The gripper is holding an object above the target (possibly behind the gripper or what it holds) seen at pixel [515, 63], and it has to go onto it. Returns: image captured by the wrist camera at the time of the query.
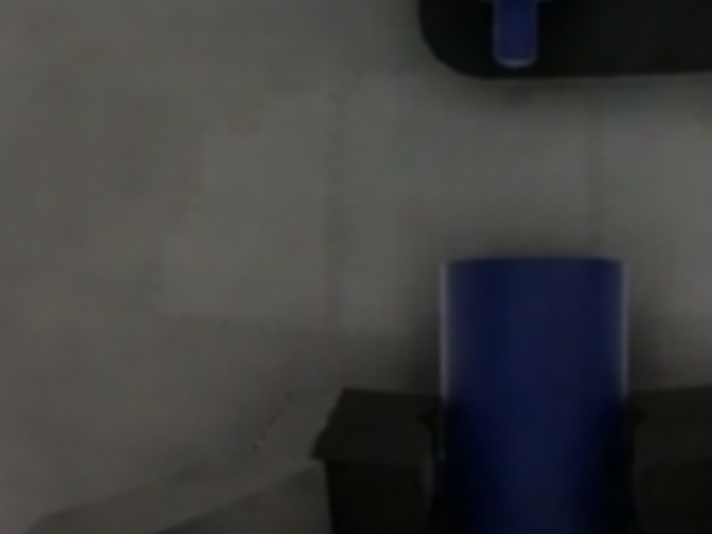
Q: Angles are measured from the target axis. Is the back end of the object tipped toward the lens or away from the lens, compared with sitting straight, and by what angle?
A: Toward the lens, 8.1°
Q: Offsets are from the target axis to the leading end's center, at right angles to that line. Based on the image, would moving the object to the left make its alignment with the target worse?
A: No
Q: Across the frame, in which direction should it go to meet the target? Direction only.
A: left
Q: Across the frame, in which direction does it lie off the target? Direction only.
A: right
